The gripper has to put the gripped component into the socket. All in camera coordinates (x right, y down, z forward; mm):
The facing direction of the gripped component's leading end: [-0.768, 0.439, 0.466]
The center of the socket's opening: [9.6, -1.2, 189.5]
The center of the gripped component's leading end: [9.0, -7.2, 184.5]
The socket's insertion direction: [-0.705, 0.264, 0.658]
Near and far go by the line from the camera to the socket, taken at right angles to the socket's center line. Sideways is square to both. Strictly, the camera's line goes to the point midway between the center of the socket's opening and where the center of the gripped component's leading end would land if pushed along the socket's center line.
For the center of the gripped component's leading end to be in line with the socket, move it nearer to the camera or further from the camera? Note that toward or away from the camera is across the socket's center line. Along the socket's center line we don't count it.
Further
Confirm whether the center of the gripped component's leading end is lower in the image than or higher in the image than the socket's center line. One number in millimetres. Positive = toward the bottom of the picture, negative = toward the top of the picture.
-5.8
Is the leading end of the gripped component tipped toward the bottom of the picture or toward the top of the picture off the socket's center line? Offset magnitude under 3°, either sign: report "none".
Down
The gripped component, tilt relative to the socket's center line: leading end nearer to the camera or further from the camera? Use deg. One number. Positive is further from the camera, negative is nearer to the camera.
-13
